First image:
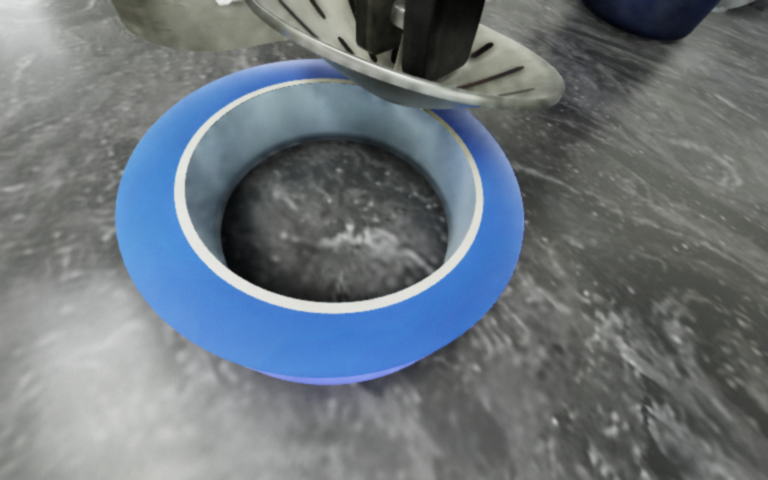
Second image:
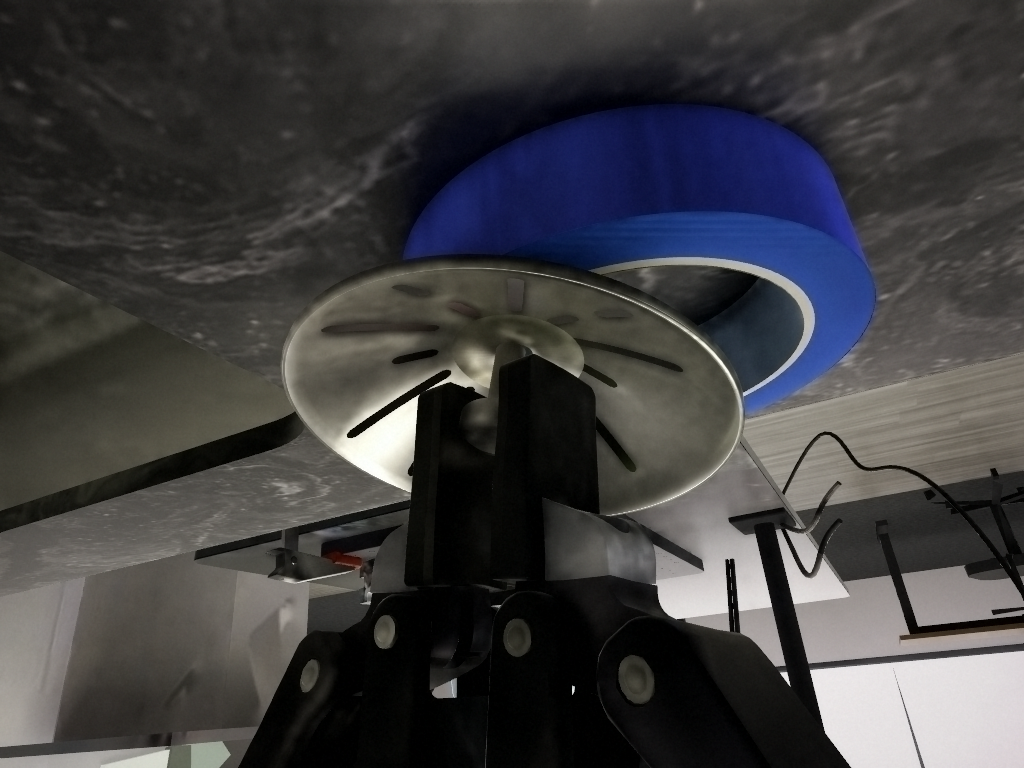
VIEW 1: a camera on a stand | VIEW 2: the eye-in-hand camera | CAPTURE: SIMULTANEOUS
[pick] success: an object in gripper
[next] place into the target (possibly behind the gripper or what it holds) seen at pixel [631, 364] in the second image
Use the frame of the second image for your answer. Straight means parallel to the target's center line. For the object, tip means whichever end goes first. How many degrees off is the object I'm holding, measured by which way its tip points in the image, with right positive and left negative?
10°
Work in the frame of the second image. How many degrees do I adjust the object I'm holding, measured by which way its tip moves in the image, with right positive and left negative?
-10°
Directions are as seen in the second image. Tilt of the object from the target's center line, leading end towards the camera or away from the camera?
away
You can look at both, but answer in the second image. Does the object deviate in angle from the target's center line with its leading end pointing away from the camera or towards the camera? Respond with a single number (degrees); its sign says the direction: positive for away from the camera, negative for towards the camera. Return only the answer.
9
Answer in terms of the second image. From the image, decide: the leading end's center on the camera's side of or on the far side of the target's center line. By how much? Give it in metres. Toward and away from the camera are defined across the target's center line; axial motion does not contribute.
0.023 m to the camera's side
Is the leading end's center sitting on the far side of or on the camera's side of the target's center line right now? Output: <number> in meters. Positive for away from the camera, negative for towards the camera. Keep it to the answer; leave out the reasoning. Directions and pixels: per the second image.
-0.023
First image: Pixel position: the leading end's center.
[398, 91]
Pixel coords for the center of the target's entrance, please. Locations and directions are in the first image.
[340, 167]
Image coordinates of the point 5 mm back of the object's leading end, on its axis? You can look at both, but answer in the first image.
[402, 74]
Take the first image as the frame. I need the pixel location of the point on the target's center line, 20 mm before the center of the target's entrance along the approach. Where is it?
[341, 101]
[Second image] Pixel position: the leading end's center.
[519, 351]
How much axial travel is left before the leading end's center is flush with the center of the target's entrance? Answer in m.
0.005 m
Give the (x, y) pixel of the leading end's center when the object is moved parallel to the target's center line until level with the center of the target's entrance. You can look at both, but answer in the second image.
[517, 328]
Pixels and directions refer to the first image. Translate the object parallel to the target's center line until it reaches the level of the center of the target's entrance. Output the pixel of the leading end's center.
[395, 107]
